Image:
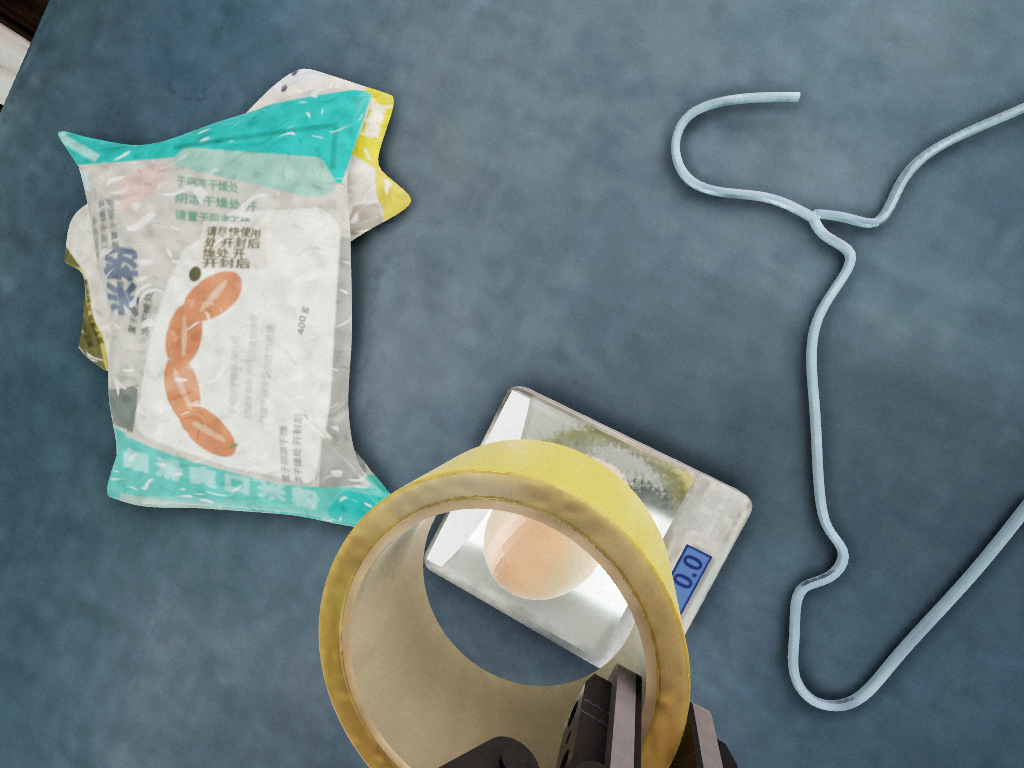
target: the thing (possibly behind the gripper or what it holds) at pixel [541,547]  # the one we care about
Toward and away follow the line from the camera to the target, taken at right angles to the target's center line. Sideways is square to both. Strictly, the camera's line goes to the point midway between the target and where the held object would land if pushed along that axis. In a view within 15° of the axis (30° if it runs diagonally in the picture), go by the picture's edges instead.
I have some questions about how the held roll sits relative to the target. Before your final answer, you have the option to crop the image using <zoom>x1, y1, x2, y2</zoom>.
<zoom>270, 298, 740, 768</zoom>
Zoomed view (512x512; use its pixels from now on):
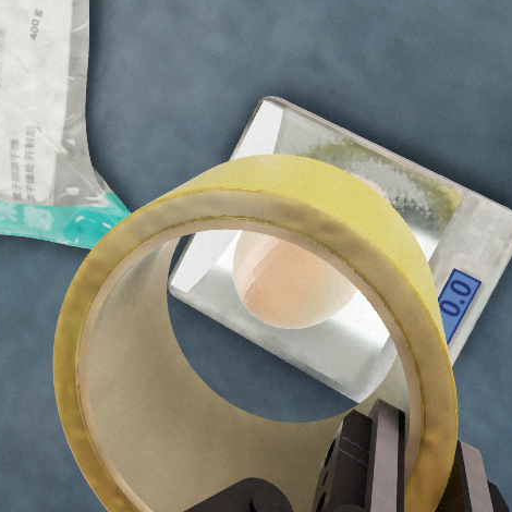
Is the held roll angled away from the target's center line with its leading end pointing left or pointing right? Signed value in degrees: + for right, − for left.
0
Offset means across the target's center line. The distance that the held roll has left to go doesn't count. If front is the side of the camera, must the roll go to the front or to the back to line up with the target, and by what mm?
To the front, 9.2 mm.
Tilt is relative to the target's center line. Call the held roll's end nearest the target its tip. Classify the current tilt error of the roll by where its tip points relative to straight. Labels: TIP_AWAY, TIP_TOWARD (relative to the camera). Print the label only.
TIP_TOWARD
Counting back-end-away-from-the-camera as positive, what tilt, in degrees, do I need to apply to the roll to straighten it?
-6 degrees
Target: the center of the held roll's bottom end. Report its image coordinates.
[279, 304]
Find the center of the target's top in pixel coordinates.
[295, 271]
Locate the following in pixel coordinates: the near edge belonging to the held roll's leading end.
[339, 167]
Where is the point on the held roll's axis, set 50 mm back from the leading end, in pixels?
[239, 389]
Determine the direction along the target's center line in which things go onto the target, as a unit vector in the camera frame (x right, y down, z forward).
[0.18, 0.04, 0.98]
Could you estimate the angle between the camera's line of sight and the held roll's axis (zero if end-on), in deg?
26 degrees
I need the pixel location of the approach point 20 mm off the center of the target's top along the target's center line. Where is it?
[287, 288]
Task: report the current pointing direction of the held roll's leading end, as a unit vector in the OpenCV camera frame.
[0.22, -0.05, 0.97]
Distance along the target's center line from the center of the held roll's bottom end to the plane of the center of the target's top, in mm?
10.5 mm
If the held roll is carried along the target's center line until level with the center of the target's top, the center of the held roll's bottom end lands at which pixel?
[283, 294]
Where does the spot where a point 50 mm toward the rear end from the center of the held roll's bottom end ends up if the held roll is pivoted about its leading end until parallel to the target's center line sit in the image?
[248, 373]
